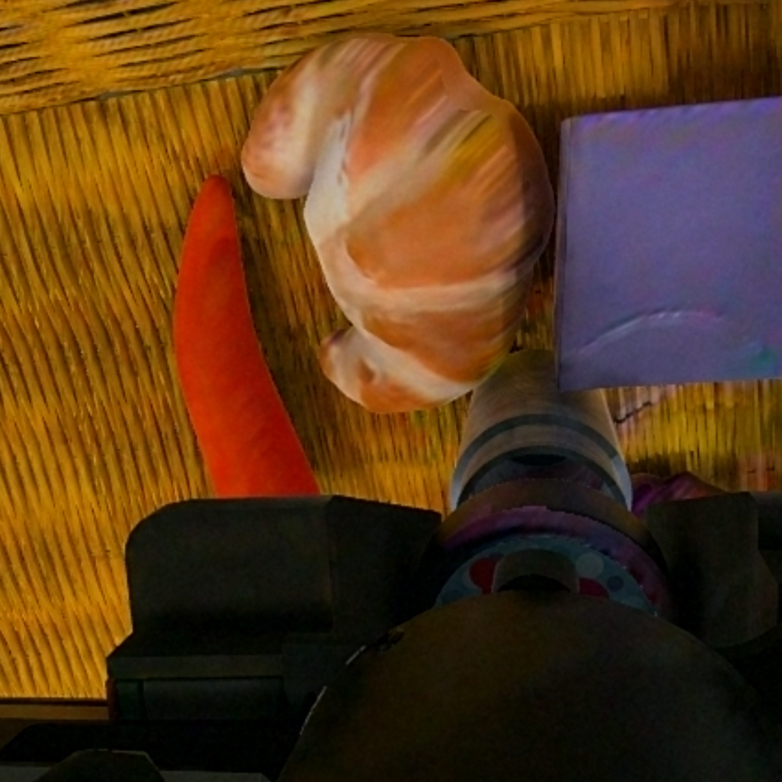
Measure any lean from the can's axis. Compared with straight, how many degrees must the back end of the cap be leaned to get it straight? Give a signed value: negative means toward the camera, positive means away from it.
+6°
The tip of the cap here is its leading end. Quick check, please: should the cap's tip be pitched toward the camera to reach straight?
Yes
